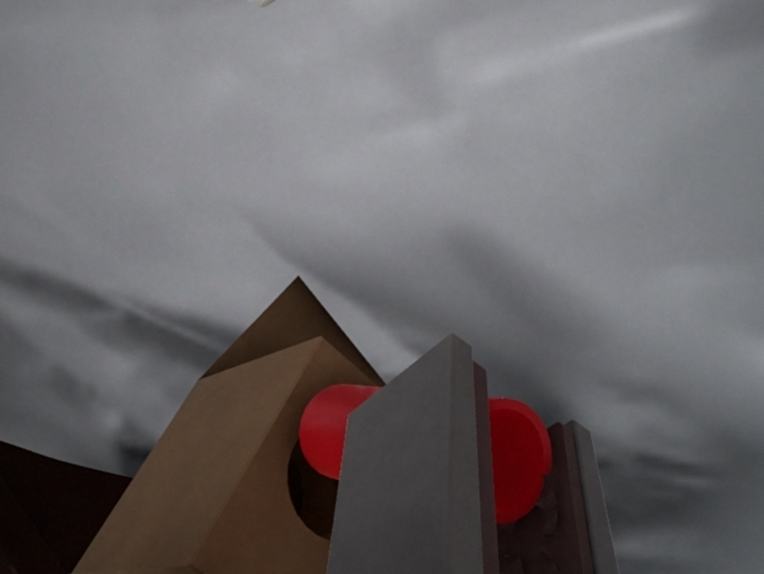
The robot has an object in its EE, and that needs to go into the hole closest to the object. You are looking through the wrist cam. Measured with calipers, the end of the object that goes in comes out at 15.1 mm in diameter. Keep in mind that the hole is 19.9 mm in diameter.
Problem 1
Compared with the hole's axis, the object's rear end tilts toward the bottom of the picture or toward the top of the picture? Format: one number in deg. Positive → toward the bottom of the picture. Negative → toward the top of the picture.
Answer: 11

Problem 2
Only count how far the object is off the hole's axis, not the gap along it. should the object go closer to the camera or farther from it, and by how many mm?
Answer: farther from the camera, 1.6 mm

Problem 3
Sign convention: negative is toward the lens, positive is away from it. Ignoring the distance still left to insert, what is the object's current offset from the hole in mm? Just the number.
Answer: -1.6

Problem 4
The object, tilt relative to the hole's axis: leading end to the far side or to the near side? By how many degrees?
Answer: far side, 9°

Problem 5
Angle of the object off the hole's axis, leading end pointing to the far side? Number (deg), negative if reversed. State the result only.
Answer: 9

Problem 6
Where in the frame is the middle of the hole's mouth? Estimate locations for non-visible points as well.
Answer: (339, 478)

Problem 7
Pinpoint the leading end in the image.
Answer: (338, 430)

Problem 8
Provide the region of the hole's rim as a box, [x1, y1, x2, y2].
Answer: [287, 417, 387, 541]

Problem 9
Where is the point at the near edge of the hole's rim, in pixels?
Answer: (288, 489)

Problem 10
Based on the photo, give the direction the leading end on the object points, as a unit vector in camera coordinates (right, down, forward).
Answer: [-0.50, 0.05, 0.86]

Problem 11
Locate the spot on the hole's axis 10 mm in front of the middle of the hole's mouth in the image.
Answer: (375, 472)

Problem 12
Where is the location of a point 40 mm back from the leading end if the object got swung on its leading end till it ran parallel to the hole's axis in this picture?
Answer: (512, 391)

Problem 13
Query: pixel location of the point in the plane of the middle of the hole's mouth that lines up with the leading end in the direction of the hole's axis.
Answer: (322, 434)

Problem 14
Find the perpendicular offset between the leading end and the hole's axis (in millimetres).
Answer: 7.8 mm

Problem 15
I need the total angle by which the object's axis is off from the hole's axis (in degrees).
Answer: 14°
